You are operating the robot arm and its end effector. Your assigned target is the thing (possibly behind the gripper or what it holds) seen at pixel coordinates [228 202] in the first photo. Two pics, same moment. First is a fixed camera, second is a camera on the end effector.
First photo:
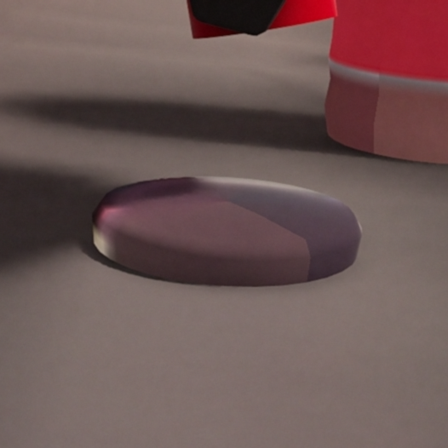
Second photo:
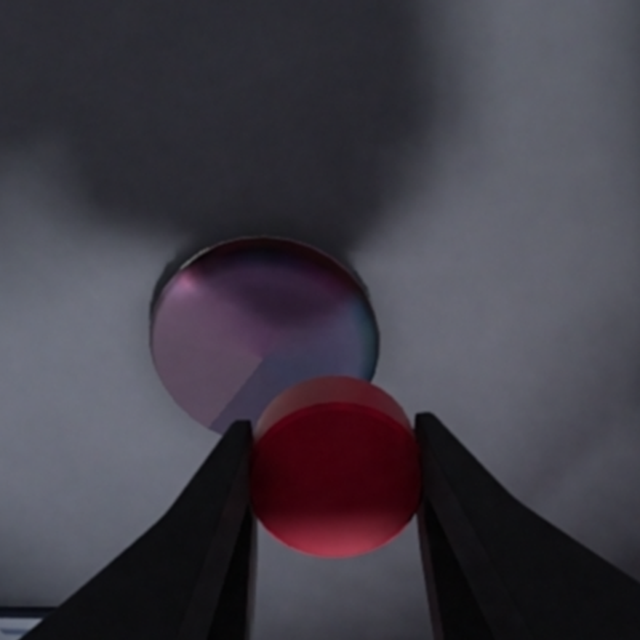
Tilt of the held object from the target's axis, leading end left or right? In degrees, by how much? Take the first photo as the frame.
12 deg right
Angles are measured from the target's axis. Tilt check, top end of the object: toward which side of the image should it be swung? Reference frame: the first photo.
Right
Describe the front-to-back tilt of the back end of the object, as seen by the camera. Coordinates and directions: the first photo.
Leaning away from the camera
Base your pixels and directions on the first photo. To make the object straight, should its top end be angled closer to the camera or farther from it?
It should be angled closer to the camera.
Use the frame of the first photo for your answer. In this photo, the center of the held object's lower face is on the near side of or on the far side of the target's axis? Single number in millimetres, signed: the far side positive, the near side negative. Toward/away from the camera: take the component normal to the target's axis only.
14.8
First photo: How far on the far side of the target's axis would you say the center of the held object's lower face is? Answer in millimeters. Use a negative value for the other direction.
14.8
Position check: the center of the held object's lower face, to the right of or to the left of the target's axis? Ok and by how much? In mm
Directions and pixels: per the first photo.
5.2 mm right
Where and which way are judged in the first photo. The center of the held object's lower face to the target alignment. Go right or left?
Left
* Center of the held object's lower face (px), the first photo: (264, 26)
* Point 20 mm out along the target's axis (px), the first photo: (234, 103)
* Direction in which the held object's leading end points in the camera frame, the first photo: [0.15, 0.95, 0.28]
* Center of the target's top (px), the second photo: (260, 360)
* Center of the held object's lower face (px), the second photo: (333, 451)
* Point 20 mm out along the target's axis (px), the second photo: (254, 409)
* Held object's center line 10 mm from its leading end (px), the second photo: (335, 476)
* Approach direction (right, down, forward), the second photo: [-0.02, -0.32, 0.95]
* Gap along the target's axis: 33.4 mm
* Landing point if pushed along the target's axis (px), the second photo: (329, 360)
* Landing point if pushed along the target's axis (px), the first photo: (254, 186)
